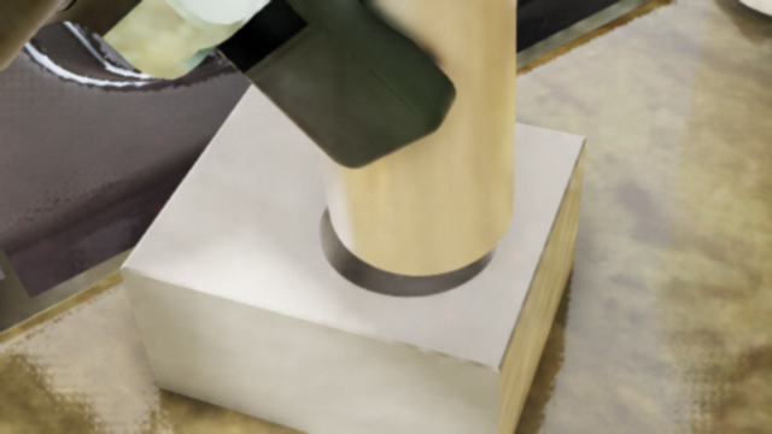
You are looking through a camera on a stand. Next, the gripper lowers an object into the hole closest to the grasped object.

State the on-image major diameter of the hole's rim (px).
182

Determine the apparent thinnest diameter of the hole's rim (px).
130

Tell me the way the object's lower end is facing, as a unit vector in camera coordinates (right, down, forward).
[0.07, 0.63, 0.77]

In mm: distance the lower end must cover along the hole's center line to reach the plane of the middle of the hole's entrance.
24.7 mm

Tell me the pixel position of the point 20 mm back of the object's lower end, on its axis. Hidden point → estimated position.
[415, 121]

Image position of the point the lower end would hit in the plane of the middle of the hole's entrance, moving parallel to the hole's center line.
[424, 297]

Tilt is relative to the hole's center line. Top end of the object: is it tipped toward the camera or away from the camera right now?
toward

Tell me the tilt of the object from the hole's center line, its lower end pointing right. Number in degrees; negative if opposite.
1

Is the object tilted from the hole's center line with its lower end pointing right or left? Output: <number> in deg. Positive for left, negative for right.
-1

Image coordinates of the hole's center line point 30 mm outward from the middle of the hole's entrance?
[404, 111]

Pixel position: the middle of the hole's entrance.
[409, 227]

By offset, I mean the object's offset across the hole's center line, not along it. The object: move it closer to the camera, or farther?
Farther

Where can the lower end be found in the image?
[421, 203]

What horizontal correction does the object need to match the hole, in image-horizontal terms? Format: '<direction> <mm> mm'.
left 2.3 mm

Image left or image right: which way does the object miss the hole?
Image right

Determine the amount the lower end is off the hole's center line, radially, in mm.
18.3
